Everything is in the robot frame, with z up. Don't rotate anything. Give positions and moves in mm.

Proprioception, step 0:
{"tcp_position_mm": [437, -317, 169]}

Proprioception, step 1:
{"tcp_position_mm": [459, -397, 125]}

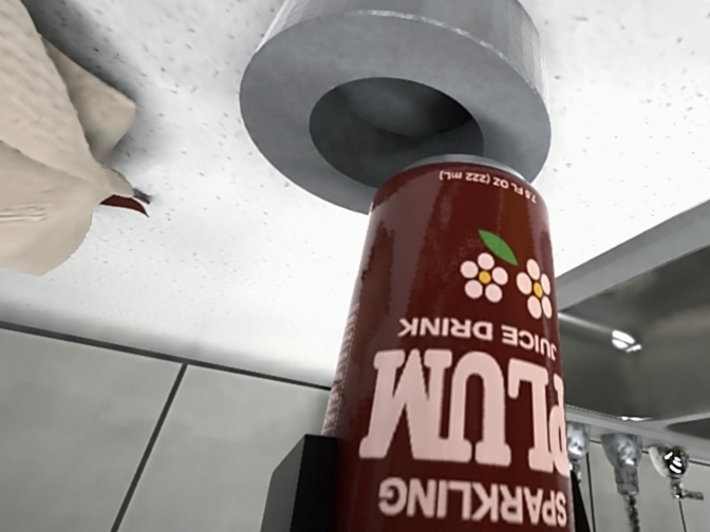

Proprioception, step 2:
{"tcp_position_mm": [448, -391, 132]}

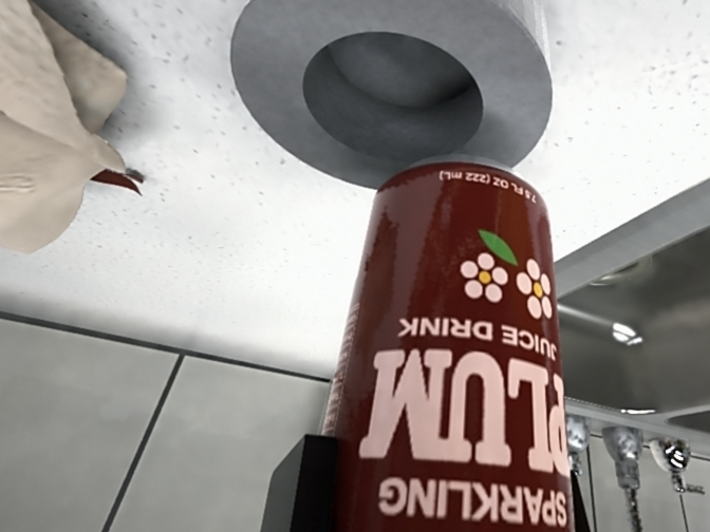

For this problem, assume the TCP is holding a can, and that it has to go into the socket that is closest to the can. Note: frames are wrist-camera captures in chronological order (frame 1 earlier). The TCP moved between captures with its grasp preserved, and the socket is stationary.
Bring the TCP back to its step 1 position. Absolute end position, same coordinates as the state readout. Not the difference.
[459, -397, 125]
